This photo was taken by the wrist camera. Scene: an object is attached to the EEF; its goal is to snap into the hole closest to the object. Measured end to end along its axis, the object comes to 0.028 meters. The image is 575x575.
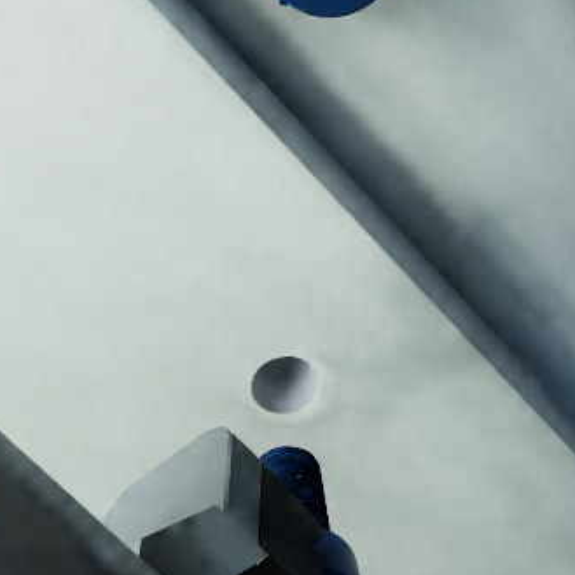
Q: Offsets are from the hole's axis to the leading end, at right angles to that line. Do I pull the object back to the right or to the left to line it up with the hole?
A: right
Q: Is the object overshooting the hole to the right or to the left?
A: left
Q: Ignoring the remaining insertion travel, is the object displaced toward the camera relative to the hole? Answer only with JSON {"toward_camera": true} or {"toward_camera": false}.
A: {"toward_camera": true}
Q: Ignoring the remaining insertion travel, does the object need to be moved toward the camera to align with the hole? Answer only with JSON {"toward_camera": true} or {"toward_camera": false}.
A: {"toward_camera": false}
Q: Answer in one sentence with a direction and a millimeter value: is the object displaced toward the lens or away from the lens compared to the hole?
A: It is displaced 8 mm toward the lens.
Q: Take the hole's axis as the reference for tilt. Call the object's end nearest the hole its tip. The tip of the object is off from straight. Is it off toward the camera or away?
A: away
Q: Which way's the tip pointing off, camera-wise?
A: Away from the camera.
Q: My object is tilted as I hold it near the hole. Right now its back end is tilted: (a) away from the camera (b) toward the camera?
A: b
